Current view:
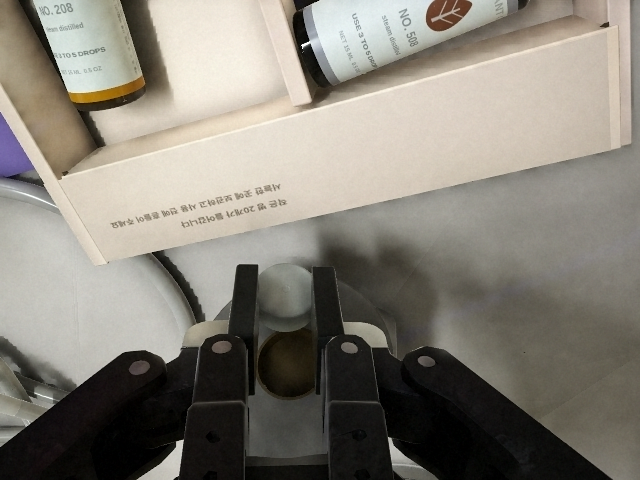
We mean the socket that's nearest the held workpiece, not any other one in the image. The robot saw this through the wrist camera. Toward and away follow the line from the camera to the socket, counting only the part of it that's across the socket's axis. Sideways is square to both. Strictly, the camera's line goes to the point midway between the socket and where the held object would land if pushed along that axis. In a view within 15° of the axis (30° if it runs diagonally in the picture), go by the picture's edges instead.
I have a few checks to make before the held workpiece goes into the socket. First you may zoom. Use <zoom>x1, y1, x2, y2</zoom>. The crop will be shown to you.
<zoom>150, 150, 420, 420</zoom>
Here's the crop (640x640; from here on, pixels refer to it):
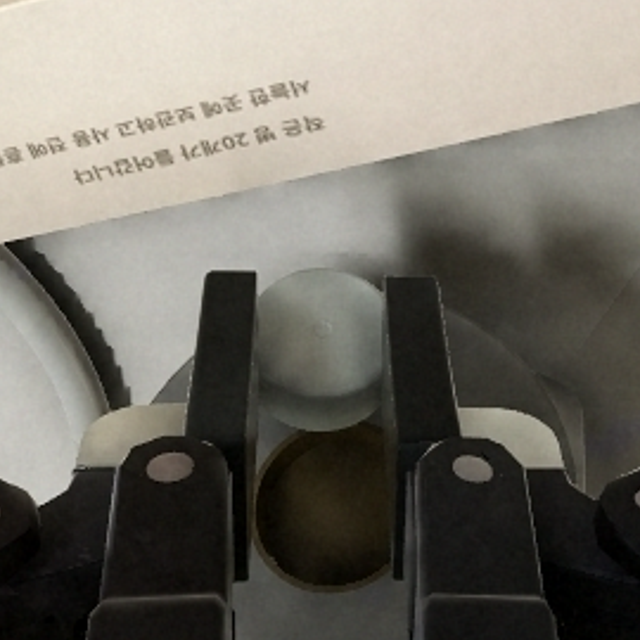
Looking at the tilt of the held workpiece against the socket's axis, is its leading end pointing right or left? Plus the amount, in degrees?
14 deg left
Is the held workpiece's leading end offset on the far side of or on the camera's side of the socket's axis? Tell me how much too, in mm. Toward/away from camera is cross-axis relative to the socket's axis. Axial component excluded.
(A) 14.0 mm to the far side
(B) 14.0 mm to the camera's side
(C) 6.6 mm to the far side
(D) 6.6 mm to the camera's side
A
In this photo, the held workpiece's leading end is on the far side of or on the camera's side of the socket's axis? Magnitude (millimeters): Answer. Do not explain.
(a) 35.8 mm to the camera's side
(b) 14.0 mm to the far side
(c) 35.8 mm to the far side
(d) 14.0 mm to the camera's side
b
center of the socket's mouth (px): (335, 503)
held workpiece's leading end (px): (321, 363)
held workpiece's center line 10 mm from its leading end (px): (321, 329)
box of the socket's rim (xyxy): [255, 425, 416, 586]
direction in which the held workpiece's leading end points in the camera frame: [-0.07, 0.58, 0.81]
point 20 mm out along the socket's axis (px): (304, 456)
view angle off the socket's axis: 22 deg
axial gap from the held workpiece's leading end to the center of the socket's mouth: 13.8 mm
